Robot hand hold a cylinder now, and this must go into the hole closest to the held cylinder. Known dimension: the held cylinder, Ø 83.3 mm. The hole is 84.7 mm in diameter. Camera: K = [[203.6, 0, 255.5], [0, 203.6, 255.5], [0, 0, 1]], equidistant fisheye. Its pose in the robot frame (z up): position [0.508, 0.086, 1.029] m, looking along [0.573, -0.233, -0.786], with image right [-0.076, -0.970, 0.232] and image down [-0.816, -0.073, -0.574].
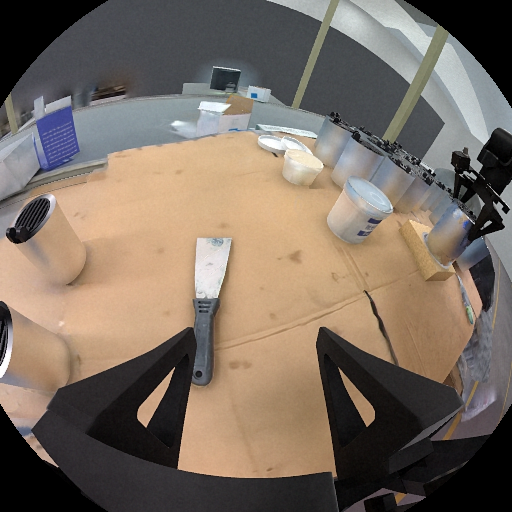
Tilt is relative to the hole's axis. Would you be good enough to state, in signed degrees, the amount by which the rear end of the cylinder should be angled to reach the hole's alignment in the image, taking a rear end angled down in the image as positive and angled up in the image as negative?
+5.4°
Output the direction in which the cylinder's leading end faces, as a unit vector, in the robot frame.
[-0.05, -0.14, -0.99]
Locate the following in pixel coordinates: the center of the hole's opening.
x=436, y=249
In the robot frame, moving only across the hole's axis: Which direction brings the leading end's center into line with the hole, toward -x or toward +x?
+x
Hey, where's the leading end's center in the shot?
x=438, y=250
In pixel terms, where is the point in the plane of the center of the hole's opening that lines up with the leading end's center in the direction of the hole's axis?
x=436, y=252
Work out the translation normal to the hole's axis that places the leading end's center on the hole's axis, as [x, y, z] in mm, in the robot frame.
[8.1, -7.9, 0.0]
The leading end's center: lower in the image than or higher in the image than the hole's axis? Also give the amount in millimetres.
Unclear from this view: probably between 3.0 mm lower and 13.0 mm lower. A closer look or another angle would help.
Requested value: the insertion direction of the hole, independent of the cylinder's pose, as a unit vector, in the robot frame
[0.00, 0.00, -1.00]
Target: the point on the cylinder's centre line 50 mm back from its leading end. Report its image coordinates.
x=452, y=234
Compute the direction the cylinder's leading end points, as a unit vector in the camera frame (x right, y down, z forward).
[-0.09, 0.62, 0.78]
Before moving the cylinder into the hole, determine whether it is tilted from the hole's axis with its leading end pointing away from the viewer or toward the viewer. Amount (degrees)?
away, 6.8°
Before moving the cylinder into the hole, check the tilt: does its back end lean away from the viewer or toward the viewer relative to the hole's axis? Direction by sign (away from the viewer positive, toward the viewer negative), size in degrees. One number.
-6.8
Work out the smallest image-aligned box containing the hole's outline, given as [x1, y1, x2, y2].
[424, 234, 447, 266]
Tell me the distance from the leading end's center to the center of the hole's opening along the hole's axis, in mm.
7.2 mm
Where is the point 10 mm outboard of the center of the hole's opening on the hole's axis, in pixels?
x=439, y=246
